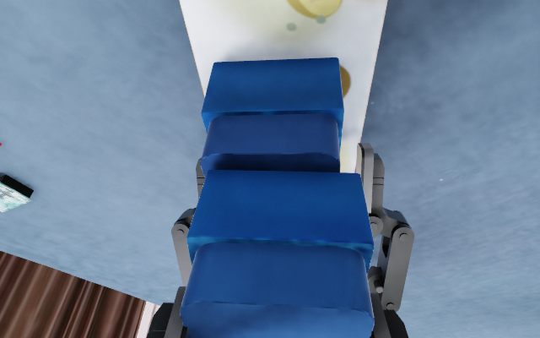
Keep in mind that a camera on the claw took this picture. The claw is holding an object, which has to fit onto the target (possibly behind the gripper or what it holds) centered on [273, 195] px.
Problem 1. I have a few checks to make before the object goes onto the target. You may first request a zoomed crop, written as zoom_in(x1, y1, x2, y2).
zoom_in(130, 58, 410, 338)
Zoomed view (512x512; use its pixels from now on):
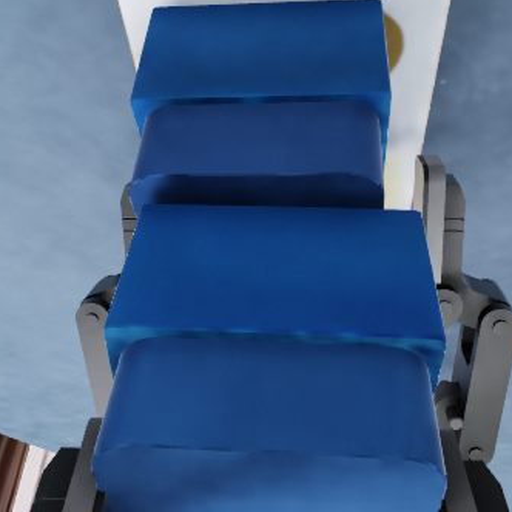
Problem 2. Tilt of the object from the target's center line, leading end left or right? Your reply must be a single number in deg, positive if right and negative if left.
0
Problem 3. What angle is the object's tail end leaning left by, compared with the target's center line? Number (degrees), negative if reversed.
0
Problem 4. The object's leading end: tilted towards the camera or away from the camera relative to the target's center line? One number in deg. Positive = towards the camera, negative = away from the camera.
-13
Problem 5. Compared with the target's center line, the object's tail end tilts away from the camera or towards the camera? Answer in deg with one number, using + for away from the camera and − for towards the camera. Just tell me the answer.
-13
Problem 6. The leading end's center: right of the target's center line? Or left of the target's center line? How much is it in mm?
5.2 mm right
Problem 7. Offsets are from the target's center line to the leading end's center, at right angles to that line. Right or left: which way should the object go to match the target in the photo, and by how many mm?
Left, 5.2 mm
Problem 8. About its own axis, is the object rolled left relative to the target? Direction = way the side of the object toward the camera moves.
No
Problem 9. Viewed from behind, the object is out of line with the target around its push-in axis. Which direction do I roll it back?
Counterclockwise
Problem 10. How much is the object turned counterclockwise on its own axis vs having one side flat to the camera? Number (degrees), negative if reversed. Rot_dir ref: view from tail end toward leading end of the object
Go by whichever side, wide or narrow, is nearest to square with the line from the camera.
2
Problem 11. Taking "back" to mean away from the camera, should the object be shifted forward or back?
forward
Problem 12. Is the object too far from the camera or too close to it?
Too far from the camera, by 9.3 mm.
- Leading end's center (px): x=279, y=305
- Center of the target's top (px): x=261, y=251
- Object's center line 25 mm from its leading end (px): x=275, y=387
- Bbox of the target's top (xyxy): [118, 172, 388, 311]
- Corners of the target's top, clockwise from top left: x=118, y=175, x=388, y=172, x=375, y=311, x=168, y=309
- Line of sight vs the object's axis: 47 degrees
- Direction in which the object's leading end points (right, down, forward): [0.06, -0.61, 0.79]
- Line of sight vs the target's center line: 56 degrees
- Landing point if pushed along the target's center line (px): x=280, y=272
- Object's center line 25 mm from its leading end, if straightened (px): x=274, y=400
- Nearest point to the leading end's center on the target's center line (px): x=259, y=285
